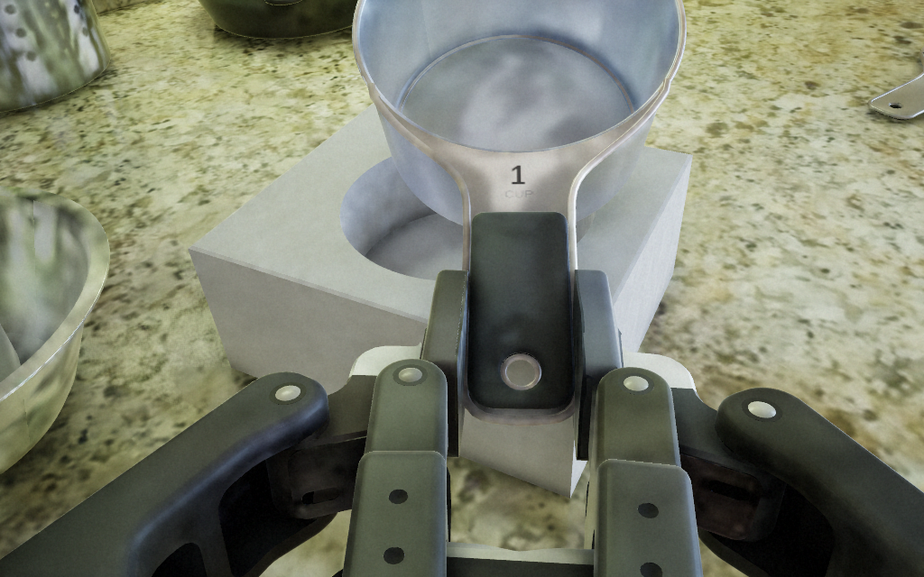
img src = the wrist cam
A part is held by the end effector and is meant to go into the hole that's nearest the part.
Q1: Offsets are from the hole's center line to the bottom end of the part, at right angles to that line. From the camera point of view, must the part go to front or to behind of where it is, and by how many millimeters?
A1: To front, 7 mm
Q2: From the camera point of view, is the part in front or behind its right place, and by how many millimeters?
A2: Behind, 7 mm
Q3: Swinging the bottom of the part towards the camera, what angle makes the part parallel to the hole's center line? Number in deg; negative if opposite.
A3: 25
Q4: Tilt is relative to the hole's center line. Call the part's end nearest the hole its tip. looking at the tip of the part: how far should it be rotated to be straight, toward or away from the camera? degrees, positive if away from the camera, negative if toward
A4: -25°
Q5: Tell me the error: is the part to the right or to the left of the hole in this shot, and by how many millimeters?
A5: To the right, 16 millimeters
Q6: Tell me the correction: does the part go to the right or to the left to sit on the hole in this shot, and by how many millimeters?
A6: To the left, 16 millimeters
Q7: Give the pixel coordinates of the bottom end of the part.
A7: (514, 128)
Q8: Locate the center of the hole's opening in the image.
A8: (467, 201)
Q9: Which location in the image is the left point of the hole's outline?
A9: (340, 205)
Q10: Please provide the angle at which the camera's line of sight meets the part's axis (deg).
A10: 38
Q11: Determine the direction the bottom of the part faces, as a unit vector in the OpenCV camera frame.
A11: [0.05, 0.43, 0.90]
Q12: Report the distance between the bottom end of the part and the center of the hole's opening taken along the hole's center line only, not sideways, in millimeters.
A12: 22
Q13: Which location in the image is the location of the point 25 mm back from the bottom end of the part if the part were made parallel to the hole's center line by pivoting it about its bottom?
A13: (514, 52)
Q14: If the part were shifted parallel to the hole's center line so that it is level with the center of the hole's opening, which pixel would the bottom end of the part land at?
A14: (515, 187)
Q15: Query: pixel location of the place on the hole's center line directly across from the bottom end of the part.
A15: (463, 141)
